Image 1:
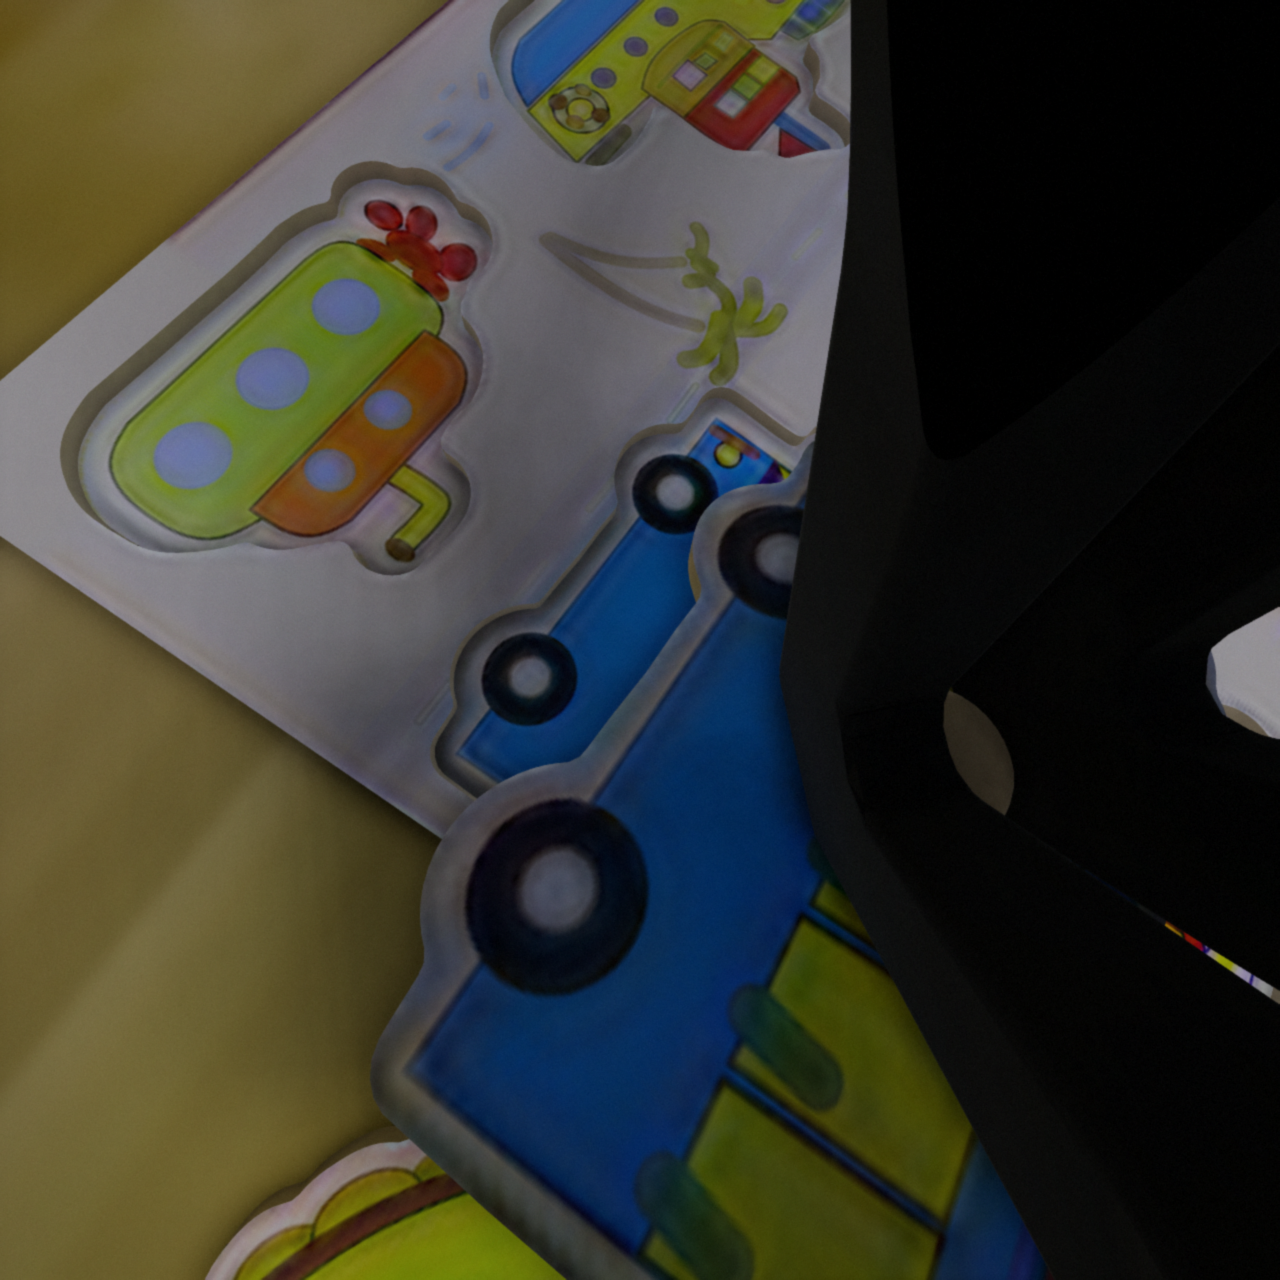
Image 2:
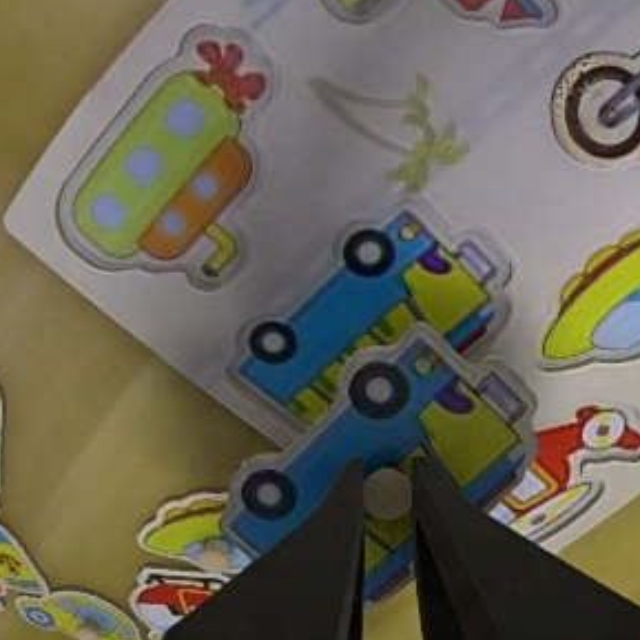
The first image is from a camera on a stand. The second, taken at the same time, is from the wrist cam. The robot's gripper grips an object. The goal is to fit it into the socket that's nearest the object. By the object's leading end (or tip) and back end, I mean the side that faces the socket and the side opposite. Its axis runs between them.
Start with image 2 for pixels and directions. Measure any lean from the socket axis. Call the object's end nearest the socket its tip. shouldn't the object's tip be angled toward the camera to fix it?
yes
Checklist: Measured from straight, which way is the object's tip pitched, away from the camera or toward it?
The tip is pitched 16° away from the camera.
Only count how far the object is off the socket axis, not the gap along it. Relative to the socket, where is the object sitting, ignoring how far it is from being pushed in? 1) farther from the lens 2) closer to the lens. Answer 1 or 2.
1
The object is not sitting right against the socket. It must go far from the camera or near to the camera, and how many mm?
Near to the camera, by 22 mm.
